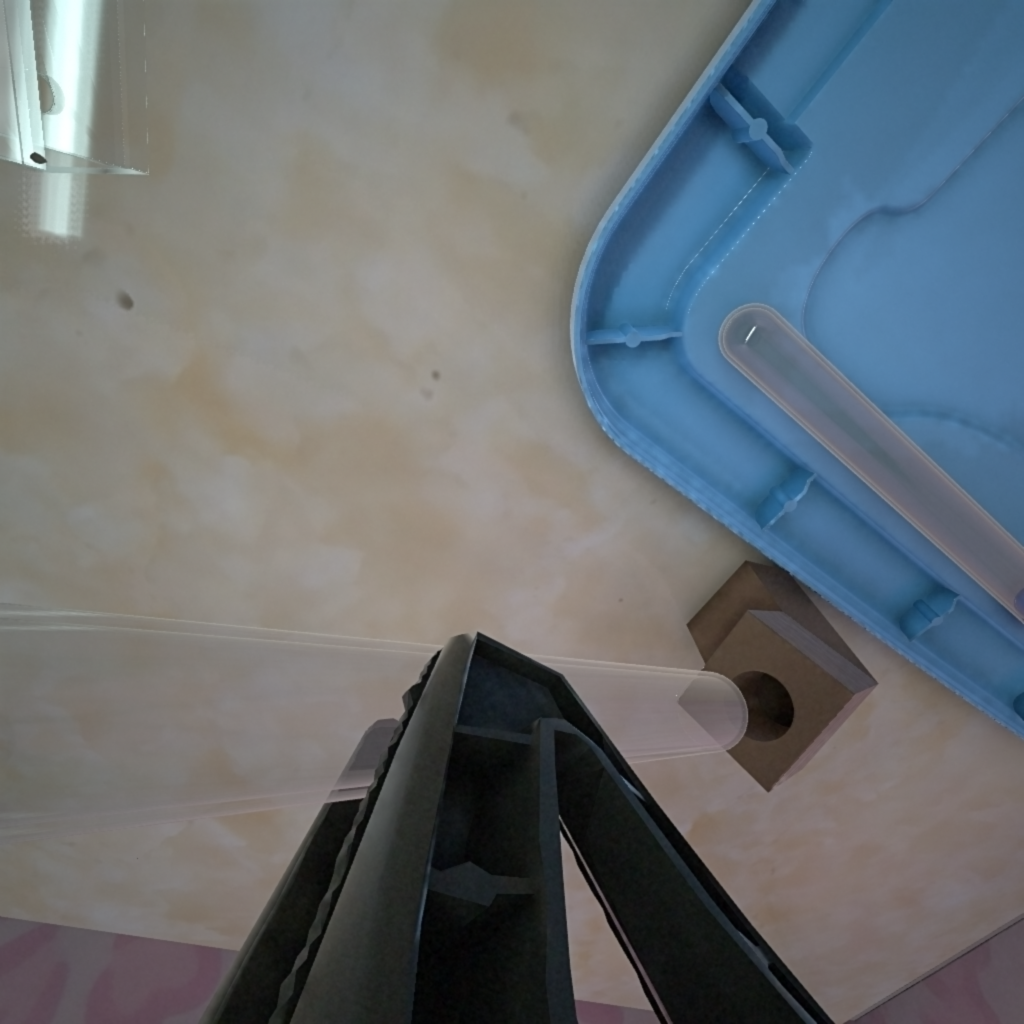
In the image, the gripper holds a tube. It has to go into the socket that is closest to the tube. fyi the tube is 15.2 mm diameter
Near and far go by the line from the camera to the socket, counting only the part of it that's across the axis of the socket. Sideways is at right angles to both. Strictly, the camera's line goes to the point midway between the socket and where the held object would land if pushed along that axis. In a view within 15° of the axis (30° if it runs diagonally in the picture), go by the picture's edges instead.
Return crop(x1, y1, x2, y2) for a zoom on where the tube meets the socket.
crop(610, 540, 870, 800)
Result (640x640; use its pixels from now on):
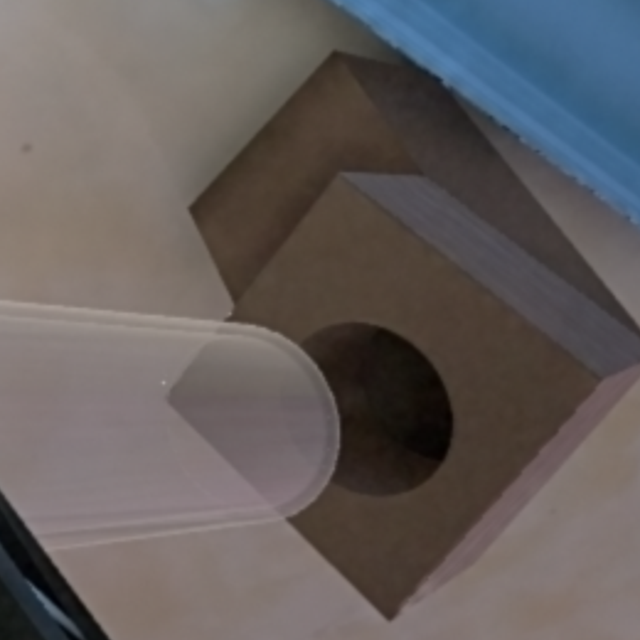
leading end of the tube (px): (245, 420)
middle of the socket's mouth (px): (363, 408)
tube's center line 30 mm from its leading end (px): (59, 423)
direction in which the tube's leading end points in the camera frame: [0.65, 0.24, 0.72]
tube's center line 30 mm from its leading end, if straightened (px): (64, 472)
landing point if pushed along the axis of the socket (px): (359, 388)
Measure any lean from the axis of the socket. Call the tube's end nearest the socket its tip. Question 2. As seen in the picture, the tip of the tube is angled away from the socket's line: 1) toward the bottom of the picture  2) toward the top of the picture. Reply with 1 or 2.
1
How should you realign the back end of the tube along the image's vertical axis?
Tilt it down
